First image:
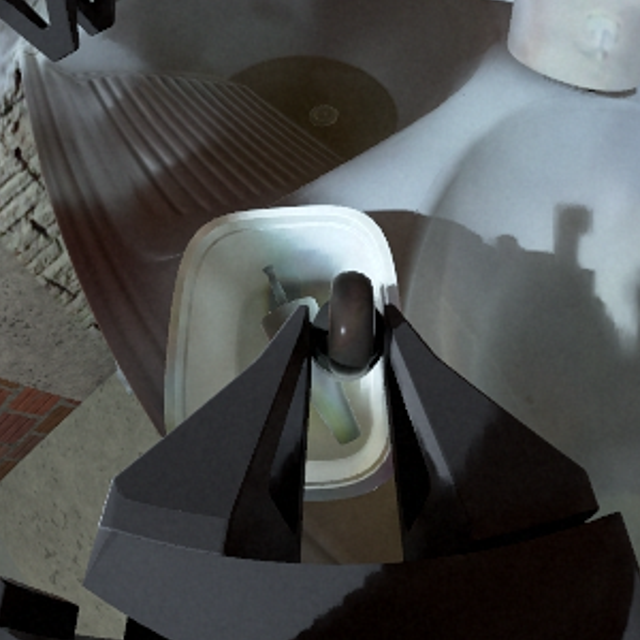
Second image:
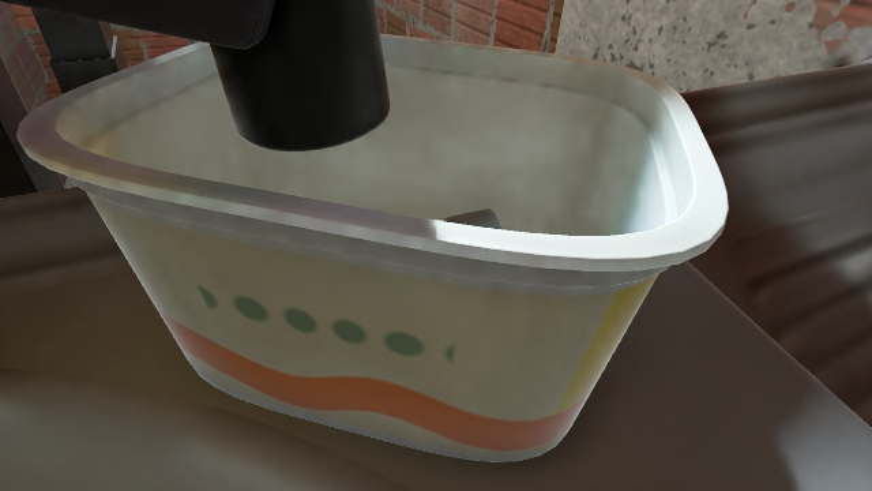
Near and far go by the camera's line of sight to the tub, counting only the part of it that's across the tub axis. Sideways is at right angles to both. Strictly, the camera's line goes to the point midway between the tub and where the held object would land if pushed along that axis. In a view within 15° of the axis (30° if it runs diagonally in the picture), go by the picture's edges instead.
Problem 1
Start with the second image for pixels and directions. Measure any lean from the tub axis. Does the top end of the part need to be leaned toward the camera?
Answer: No
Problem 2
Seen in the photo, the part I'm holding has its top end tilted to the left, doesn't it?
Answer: Yes
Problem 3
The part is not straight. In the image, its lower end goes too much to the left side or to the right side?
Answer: right
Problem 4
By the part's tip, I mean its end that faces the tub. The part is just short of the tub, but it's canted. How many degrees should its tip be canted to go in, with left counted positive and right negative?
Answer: +5°
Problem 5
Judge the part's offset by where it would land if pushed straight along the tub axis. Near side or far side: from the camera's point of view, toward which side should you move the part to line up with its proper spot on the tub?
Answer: Far side
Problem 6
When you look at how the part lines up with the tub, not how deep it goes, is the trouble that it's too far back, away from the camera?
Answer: No
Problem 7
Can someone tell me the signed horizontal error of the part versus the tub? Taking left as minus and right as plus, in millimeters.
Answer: -14.0 mm
